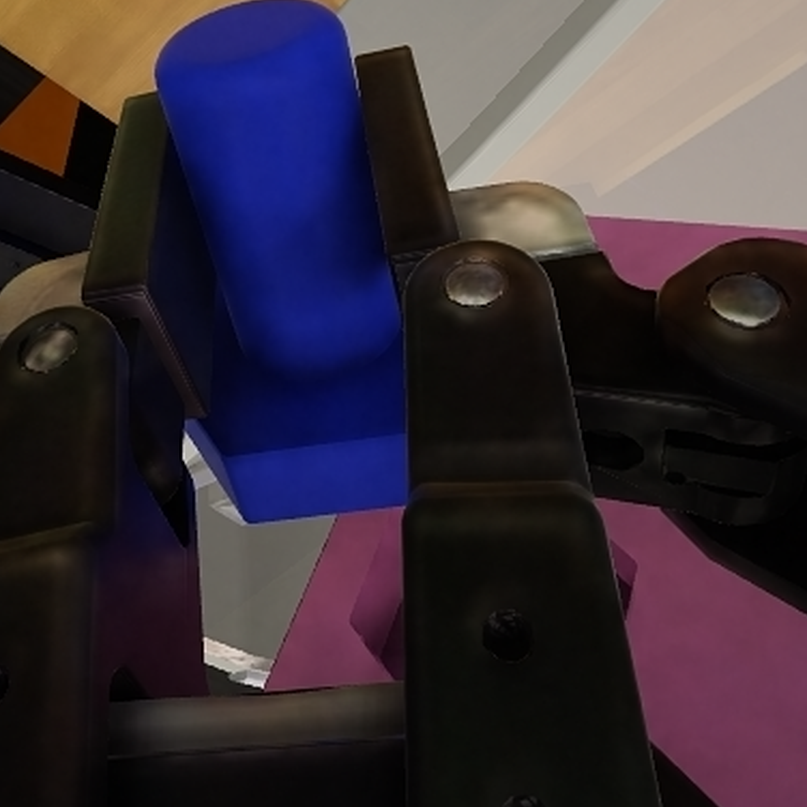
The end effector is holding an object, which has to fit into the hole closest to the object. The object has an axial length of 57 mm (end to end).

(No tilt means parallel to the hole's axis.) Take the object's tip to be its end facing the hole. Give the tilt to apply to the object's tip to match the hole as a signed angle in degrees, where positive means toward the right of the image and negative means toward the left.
+12°
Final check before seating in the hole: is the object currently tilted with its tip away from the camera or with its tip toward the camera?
It is tilted with its tip 4° toward the camera.
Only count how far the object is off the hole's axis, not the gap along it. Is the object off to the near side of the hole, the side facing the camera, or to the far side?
far
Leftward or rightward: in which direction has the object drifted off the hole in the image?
Leftward
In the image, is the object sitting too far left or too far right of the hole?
Left
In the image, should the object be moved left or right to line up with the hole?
Right
